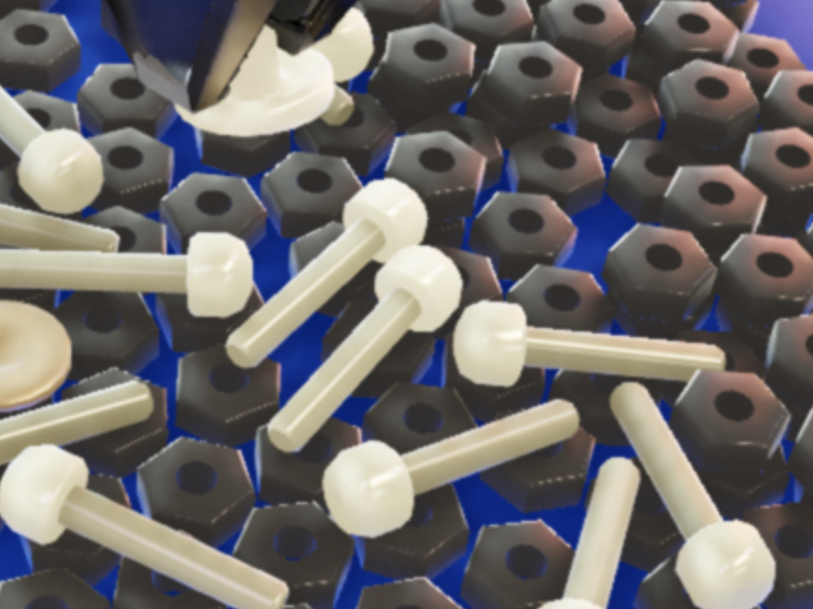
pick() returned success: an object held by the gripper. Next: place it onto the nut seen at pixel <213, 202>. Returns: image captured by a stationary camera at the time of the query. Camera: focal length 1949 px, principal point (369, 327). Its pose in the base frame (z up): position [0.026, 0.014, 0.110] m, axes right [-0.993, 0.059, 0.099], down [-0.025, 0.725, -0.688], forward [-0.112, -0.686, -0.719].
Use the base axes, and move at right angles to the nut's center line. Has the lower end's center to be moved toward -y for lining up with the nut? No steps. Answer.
Yes
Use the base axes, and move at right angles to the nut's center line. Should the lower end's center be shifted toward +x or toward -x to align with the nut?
+x
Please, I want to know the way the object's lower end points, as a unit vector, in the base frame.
[-0.13, 0.20, -0.97]
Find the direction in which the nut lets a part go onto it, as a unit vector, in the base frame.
[0.00, 0.00, -1.00]
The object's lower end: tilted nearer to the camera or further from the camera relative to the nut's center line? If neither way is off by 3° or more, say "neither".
Nearer
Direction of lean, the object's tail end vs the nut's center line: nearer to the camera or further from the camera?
Further
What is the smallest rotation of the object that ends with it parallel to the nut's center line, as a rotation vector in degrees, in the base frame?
[-12, -7, 0]
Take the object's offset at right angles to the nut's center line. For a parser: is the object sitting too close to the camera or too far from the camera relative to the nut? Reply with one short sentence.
It is too close to the camera.
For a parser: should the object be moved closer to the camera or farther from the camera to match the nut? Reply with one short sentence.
It should be moved farther from the camera.
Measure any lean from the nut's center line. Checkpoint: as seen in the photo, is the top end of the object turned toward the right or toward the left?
left
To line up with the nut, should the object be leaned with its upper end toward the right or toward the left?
Its upper end should be leaned toward the right.
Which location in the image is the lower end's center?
(254, 96)
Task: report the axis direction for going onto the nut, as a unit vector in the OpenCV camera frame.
[-0.10, 0.69, 0.72]
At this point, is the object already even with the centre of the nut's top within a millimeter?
No
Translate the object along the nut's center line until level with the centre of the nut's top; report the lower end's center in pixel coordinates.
(243, 246)
